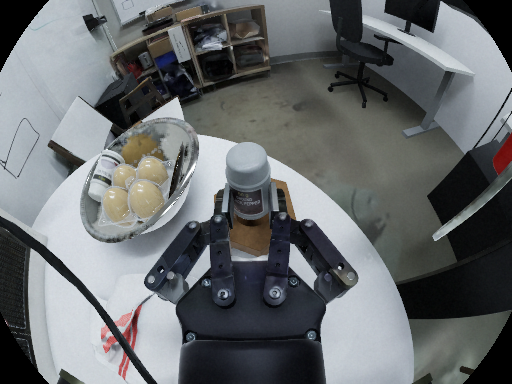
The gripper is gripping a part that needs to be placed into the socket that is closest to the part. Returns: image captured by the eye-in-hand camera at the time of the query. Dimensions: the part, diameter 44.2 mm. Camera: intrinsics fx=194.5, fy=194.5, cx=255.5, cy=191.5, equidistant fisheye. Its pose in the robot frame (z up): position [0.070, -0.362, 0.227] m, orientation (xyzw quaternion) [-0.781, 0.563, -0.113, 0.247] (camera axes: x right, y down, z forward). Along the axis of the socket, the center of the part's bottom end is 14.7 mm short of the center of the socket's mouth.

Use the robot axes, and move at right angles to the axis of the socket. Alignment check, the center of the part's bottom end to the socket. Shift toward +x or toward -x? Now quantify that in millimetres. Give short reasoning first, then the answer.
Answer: Move to the right ≈ -0.8 mm, along [0.55, -0.84, 0.00]
Move further from the camera ≈ -0.1 mm, along [0.84, 0.55, 0.00]
x: -0.8 × 0.55 + -0.1 × 0.84 = -0.5 mm
Answer: 0.5 mm -x
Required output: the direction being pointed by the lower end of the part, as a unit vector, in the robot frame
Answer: [-0.04, 0.05, -1.00]
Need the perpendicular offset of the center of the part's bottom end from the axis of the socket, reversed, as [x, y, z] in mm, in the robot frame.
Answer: [-0.5, 0.6, 0.0]
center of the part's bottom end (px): [251, 200]
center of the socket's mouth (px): [252, 207]
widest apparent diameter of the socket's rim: 41 px
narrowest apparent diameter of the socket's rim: 36 px
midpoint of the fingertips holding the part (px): [250, 190]
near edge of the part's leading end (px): [256, 219]
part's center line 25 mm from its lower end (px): [250, 187]
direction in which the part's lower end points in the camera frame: [0.04, 0.54, 0.84]
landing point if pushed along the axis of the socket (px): [253, 207]
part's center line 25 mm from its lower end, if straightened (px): [248, 187]
